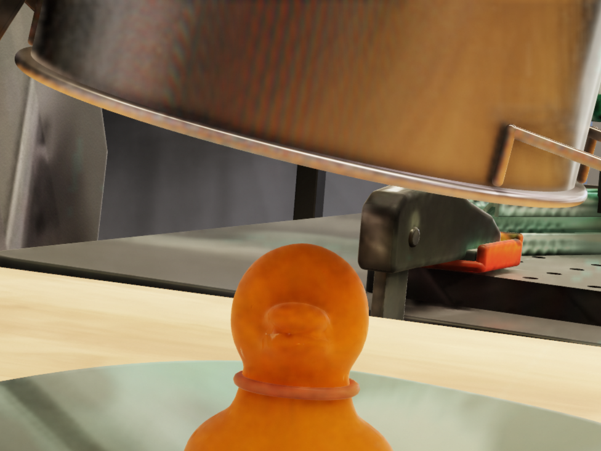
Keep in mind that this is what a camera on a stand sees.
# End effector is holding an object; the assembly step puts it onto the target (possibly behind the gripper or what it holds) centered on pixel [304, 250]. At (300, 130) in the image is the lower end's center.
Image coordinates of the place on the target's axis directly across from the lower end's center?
(314, 129)

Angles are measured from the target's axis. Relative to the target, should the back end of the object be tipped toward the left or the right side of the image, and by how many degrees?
Toward the left side, 9 degrees

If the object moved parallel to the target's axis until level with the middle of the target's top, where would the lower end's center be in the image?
(290, 253)

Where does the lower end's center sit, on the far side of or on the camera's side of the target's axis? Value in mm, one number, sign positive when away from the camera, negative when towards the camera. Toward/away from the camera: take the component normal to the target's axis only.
-6.6

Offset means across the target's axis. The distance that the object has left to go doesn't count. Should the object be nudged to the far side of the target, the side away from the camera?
Yes

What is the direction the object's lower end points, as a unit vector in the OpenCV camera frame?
[-0.23, 0.96, 0.15]

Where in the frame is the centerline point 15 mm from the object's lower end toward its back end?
(321, 41)

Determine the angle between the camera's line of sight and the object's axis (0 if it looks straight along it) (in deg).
84°

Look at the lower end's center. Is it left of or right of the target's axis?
Left

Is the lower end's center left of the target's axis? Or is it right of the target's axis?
Left

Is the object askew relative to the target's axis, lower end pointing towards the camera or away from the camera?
Away

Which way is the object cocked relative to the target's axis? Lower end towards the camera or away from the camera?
Away
